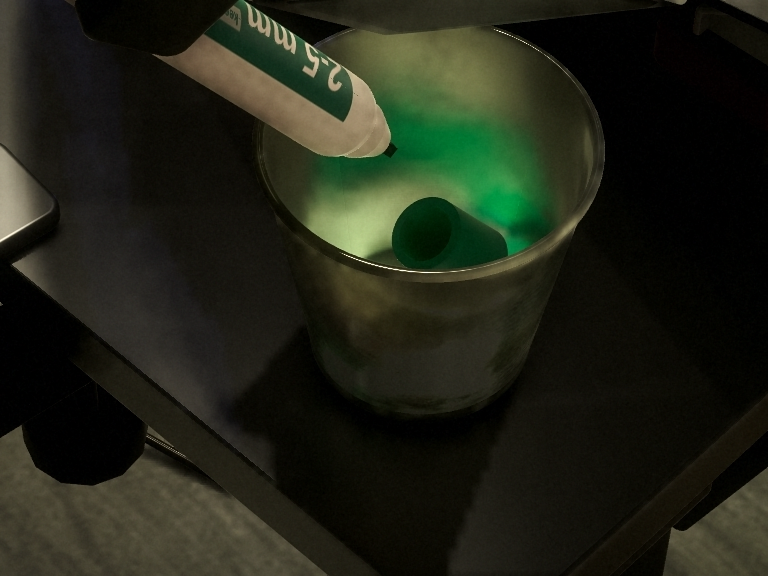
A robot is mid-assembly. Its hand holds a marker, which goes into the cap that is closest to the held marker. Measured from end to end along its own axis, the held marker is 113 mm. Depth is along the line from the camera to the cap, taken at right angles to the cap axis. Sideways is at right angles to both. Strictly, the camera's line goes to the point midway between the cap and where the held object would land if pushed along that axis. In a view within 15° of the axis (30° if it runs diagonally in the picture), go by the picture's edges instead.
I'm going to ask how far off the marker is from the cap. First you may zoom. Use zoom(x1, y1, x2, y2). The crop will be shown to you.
zoom(330, 40, 640, 350)
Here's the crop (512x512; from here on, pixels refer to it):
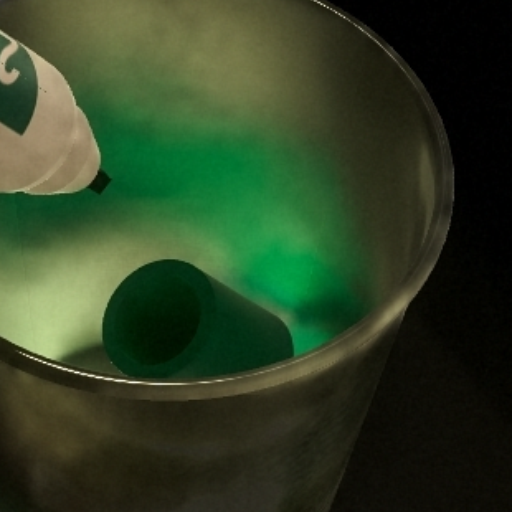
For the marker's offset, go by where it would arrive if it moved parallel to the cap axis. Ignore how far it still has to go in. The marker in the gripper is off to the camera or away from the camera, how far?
To the camera, 1 mm.
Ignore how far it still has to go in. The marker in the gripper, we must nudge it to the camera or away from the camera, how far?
Away from the camera, 1 mm.
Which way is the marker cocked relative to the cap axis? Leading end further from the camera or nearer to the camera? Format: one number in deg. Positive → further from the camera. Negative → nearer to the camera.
3
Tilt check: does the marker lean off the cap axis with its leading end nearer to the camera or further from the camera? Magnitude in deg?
3 deg further
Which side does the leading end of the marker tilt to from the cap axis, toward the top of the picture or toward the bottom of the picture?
Up
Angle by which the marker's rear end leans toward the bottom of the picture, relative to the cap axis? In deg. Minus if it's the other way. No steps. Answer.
2
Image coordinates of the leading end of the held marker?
(97, 178)
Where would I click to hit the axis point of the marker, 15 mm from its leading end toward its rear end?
(37, 139)
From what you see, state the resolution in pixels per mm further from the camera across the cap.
6.5
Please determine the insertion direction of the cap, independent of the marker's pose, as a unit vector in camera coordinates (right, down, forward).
[0.48, 0.32, 0.82]
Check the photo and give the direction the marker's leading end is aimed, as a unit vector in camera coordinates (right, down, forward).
[0.48, 0.26, 0.84]
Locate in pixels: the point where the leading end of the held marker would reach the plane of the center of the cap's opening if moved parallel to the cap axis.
(207, 260)
